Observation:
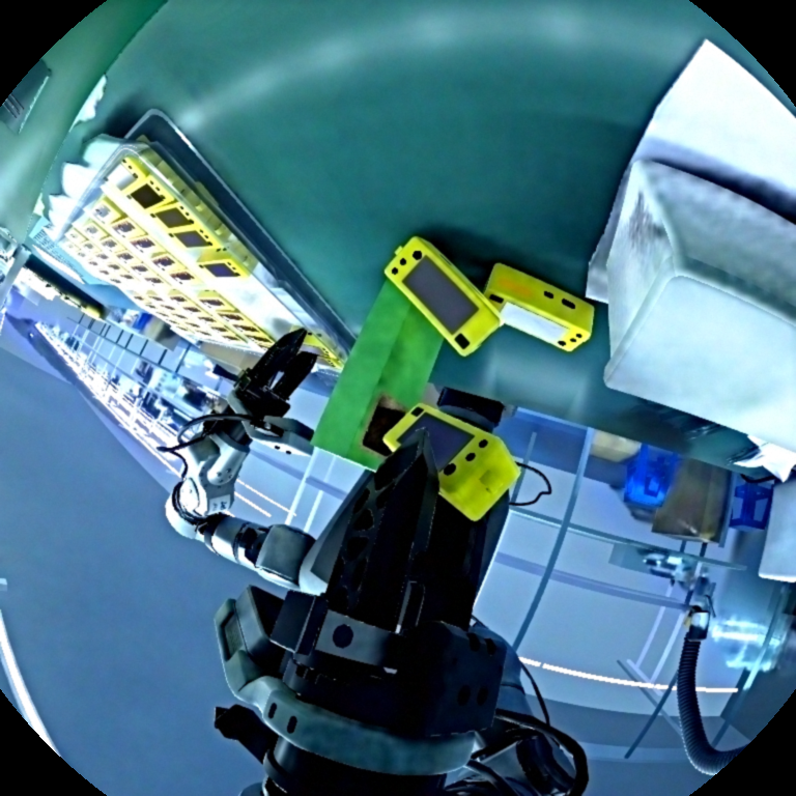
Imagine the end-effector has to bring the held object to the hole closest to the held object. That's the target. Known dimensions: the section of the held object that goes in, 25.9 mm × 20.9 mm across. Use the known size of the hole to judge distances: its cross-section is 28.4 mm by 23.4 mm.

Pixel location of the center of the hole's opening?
(385,427)
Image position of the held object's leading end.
(411,433)
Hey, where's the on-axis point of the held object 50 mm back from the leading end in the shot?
(472,472)
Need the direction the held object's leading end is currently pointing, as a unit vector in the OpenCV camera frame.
[-0.41, -0.20, 0.89]
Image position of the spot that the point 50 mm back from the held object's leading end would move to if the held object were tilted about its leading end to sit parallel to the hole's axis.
(503,454)
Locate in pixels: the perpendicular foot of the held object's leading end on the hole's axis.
(417,435)
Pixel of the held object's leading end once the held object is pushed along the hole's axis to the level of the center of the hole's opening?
(379,425)
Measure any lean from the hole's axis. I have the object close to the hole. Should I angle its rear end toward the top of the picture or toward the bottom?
Top
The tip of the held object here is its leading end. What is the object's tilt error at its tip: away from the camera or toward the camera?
The tip is off by 19° away from the camera.
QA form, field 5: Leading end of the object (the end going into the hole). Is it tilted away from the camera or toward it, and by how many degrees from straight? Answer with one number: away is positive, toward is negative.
19°
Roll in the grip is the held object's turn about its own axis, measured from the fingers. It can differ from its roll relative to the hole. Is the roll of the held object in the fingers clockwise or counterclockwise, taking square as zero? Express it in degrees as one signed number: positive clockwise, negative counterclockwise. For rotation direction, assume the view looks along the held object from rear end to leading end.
5
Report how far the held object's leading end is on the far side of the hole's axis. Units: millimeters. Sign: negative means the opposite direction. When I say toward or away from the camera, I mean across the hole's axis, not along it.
-5
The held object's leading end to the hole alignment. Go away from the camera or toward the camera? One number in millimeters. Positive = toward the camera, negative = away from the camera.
-5
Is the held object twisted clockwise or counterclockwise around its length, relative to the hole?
Clockwise
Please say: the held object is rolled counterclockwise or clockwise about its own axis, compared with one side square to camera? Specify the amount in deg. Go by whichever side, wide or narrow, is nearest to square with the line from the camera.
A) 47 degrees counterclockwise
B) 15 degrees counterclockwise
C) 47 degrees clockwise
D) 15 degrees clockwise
D
